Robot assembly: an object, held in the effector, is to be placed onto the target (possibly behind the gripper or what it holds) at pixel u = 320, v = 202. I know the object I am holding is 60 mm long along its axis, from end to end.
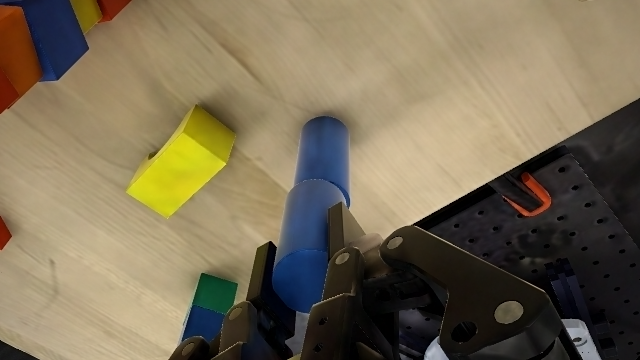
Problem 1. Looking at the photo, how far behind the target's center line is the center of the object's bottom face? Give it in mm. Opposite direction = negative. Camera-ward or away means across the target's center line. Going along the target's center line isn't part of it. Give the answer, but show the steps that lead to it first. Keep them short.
Leading end at [315, 206], target at [320, 202]
Gap along the axis ≈ 8.9 mm
Pushed straight on, it lands at [316, 194]
Its miss has a component of 8.0 px toward the viewer
Scale that way ≈ 1.54 px/mm
Offset = 8.0 / 1.54 = 5.2 mm
Final answer: -5.2

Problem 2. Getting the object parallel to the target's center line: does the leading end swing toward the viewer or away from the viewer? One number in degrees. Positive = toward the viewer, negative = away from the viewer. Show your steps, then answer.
If it were straight, the object would be seen about 41° from end-on
It's seen about 28° from end-on
Its tail end leans 41 - 28 = 13° toward the viewer, so its leading end points away from the viewer
Final answer: 13

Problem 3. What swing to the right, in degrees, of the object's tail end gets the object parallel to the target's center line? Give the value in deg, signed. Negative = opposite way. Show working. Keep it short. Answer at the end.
Leading end at [315, 206]
50 mm back along its center line: [312, 267]
If it were straight, that would be at [309, 290]
The difference has a component of 1.6 px to the right
At about 2.56 px/mm, that's 1.6 / 2.56 = 0.6 mm
Its tail end leans asin(0.6 / 50) = 1° that way, so its leading end points to the left
Final answer: -1

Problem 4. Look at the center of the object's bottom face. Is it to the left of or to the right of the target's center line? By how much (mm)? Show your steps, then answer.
Leading end at [315, 206], target at [320, 202]
Gap along the axis ≈ 8.9 mm
Pushed straight on, it lands at [316, 194]
Its miss has a component of 4.8 px to the left
Scale that way ≈ 2.02 px/mm
Offset = 4.8 / 2.02 = 2.4 mm
Final answer: 2.4 mm left
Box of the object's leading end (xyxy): [284, 178, 346, 233]
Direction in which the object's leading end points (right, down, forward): [0.02, -0.42, 0.91]
